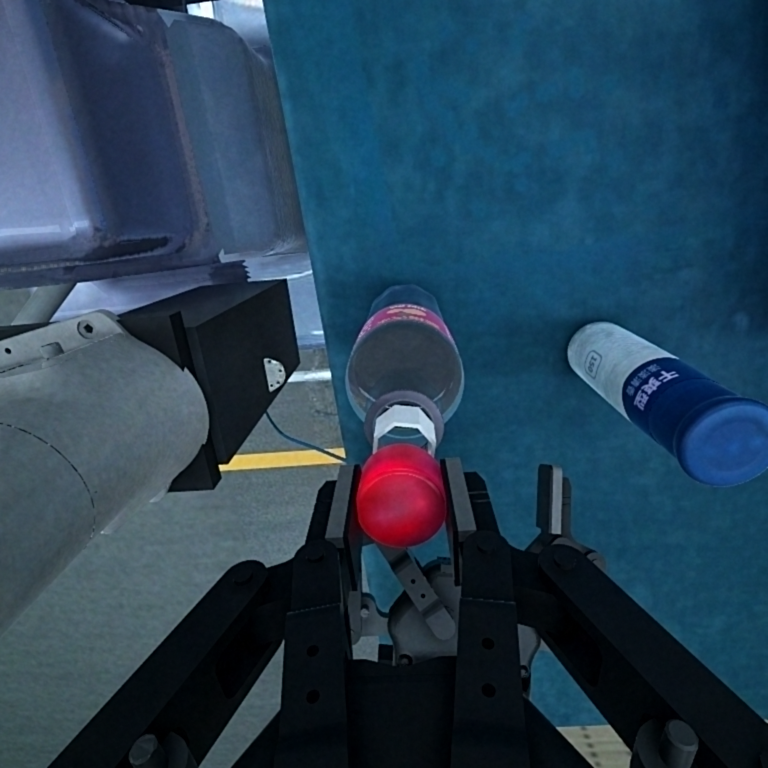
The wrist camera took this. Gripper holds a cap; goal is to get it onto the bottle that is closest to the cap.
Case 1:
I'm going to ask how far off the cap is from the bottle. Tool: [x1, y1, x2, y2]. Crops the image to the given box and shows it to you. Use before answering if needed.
[300, 370, 450, 520]
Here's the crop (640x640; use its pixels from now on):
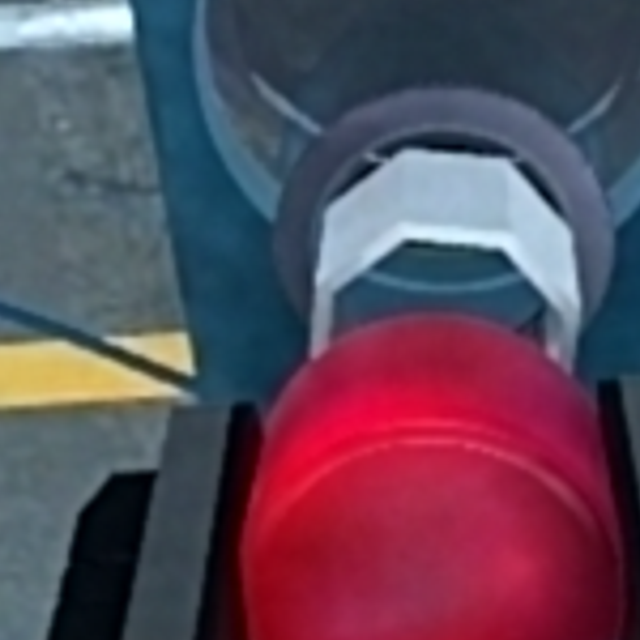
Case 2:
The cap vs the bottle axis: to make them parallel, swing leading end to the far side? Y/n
No
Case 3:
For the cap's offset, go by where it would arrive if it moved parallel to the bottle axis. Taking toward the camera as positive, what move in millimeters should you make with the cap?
8.9 mm
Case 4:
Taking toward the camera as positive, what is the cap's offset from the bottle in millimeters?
-8.9 mm
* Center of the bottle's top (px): (442, 346)
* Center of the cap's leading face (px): (434, 478)
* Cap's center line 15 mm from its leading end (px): (431, 569)
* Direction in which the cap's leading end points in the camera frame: [0.05, -0.26, 0.96]
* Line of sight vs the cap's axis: 27.4°
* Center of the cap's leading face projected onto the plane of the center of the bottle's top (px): (435, 436)
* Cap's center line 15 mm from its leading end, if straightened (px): (433, 584)
